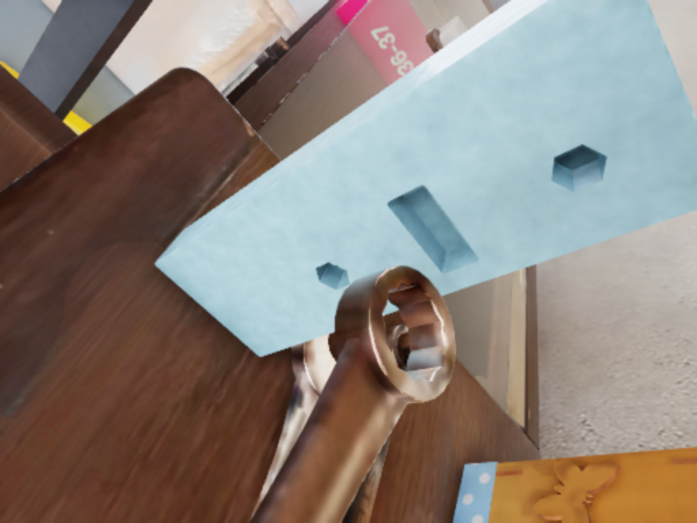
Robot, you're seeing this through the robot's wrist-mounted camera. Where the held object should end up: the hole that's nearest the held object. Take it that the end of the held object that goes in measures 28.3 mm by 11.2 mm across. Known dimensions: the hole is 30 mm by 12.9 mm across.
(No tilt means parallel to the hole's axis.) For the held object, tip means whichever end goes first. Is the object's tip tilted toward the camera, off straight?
No.
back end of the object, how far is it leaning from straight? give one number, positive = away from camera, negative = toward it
-2°
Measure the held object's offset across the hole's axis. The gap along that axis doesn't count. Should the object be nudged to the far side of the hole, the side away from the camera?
Yes
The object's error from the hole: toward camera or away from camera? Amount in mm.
Toward camera, 2 mm.
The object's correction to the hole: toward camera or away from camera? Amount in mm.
Away from camera, 2 mm.
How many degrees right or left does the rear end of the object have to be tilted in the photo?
10° right.
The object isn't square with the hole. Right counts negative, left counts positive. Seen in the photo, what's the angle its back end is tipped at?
10°
